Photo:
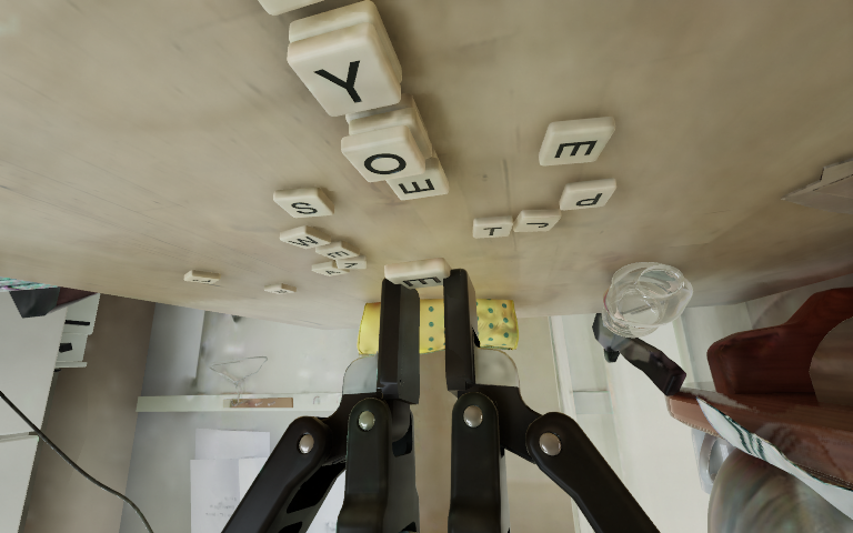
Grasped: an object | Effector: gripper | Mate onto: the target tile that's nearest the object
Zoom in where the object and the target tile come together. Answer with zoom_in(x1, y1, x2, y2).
zoom_in(330, 140, 510, 320)
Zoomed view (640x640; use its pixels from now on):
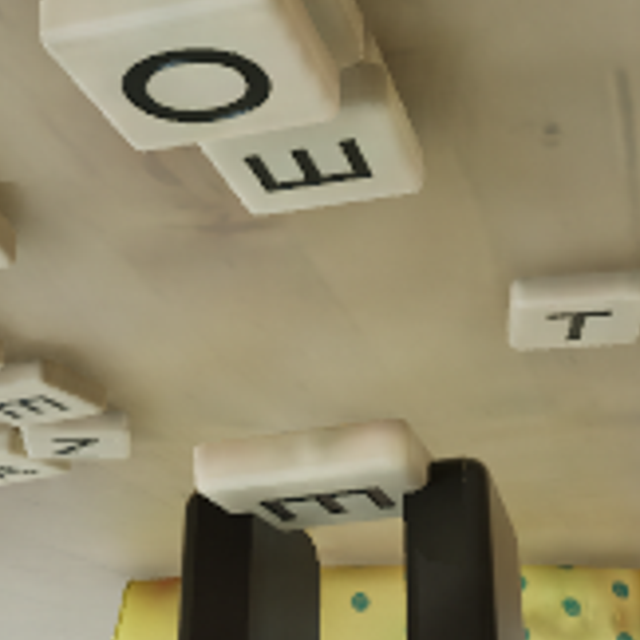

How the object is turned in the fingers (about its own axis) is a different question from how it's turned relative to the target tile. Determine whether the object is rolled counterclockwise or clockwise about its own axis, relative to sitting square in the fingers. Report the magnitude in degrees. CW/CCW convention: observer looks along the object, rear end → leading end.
0.7° clockwise

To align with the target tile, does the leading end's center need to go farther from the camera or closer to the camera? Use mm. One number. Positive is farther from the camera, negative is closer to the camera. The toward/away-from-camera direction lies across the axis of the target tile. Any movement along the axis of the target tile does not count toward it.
0.3

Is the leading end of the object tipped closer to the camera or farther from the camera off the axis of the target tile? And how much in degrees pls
1.1° farther

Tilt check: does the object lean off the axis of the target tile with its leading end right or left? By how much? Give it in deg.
1.4° left

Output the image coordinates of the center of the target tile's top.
[312, 166]

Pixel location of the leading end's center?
[324, 457]

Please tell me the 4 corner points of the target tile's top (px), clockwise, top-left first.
[184, 135], [386, 102], [428, 194], [250, 220]

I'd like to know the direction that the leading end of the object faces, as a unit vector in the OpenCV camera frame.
[-0.06, -0.96, 0.28]

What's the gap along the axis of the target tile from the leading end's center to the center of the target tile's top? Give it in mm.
29.4 mm

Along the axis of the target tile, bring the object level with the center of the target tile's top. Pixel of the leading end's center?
[314, 165]
